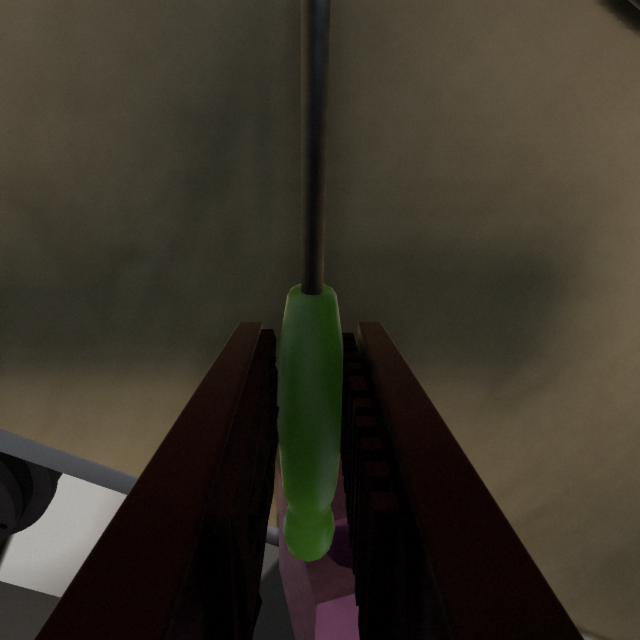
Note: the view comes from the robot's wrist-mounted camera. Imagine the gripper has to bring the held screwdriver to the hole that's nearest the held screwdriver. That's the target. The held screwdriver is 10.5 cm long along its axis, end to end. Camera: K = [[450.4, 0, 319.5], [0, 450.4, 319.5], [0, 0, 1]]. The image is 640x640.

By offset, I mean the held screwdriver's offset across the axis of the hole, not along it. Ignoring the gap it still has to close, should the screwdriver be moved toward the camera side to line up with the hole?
No
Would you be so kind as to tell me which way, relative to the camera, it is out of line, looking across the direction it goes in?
Toward the camera
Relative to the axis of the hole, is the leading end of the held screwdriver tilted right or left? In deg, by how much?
Right, 1°
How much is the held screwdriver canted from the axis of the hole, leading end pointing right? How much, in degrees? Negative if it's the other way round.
1
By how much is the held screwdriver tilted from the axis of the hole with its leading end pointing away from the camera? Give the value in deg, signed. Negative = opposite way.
0
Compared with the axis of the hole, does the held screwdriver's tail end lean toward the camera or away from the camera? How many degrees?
0°
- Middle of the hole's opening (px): (351, 541)
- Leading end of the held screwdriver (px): (308, 542)
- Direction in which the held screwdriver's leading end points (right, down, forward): [-0.02, 0.88, 0.48]
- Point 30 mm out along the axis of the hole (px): (362, 444)
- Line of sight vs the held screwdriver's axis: 35°
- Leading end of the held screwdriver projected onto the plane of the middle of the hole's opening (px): (307, 572)
